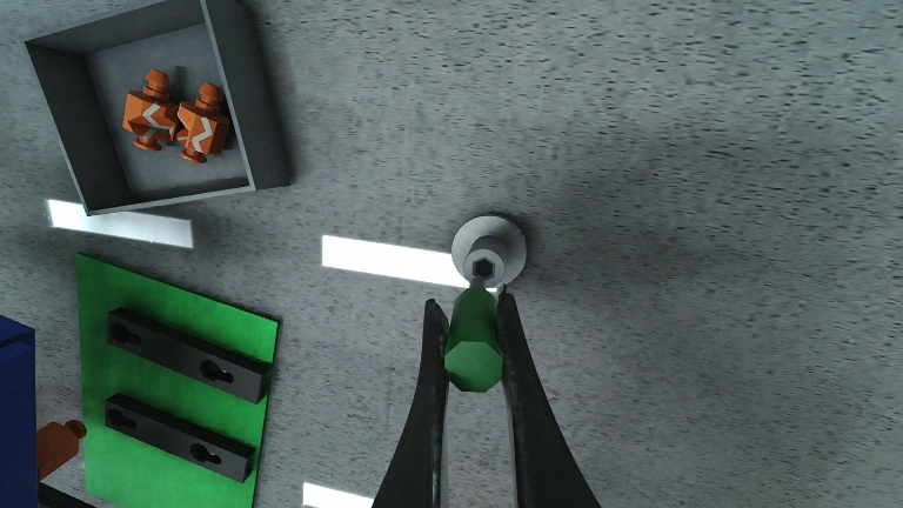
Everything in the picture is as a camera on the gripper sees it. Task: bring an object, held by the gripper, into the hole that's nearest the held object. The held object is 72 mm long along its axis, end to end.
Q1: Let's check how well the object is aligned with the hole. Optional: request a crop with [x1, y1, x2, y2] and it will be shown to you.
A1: [440, 210, 560, 330]
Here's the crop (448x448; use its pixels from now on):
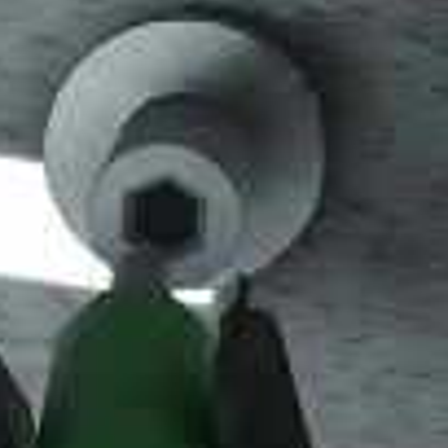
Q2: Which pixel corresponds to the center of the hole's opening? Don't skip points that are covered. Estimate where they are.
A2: (164, 219)
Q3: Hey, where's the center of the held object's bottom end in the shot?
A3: (140, 258)
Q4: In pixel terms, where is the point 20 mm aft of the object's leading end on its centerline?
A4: (138, 319)
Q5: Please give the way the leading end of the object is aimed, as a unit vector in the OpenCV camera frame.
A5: [0.08, -0.27, 0.96]
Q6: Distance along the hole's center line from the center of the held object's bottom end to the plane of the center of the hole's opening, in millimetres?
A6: 22.5 mm
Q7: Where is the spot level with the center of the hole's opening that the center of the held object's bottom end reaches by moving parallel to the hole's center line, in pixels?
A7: (156, 206)
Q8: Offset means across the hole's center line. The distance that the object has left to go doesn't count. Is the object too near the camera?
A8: Yes
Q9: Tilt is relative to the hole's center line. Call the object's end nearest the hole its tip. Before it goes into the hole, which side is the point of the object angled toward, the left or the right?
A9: It's angled toward the left.
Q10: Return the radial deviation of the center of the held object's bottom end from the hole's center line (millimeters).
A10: 2.1
